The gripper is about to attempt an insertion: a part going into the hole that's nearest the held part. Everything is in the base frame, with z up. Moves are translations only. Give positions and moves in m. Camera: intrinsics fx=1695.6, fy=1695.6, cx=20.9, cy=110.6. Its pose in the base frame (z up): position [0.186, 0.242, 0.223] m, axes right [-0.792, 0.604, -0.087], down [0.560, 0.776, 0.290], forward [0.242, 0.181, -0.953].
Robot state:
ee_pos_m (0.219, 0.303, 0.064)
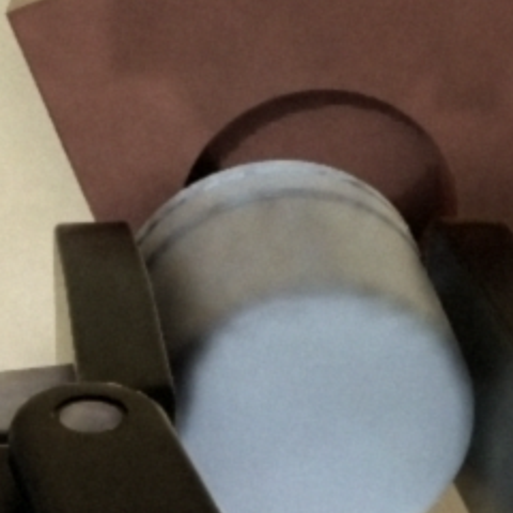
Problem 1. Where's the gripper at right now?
(0.219, 0.303, 0.064)

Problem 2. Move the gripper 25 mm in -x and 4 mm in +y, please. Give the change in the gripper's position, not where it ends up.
(-0.025, 0.004, 0.000)
